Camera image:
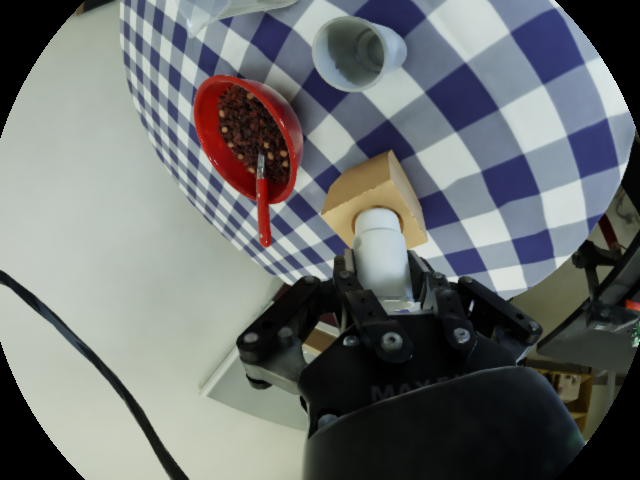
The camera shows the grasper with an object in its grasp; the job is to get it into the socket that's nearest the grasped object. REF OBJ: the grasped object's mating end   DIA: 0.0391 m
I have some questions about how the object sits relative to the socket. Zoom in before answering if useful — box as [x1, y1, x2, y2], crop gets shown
[250, 140, 440, 330]
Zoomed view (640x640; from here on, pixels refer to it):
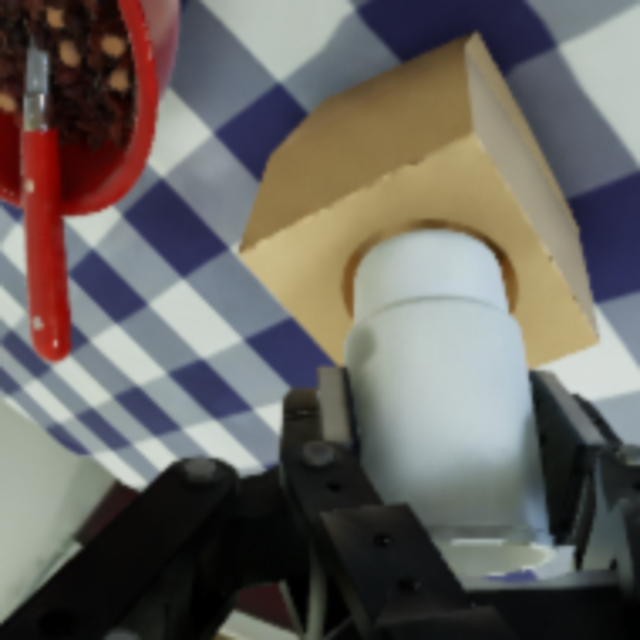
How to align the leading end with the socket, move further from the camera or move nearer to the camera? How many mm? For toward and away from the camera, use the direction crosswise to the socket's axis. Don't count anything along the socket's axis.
further, 15.1 mm
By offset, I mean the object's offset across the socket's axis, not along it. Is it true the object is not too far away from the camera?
Yes
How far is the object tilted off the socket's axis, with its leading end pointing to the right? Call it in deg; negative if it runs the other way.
-6
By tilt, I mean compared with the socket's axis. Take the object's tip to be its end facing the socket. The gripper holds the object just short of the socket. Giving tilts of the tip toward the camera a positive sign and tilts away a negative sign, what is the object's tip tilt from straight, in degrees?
+20°
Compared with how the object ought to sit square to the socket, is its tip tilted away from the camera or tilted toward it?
Toward it
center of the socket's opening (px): (429, 292)
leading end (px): (426, 260)
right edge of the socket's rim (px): (518, 296)
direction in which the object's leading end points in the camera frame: [0.05, -0.90, 0.44]
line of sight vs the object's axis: 58°
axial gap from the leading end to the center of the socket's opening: 6.5 mm
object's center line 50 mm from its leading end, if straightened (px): (418, 428)
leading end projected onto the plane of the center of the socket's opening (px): (426, 243)
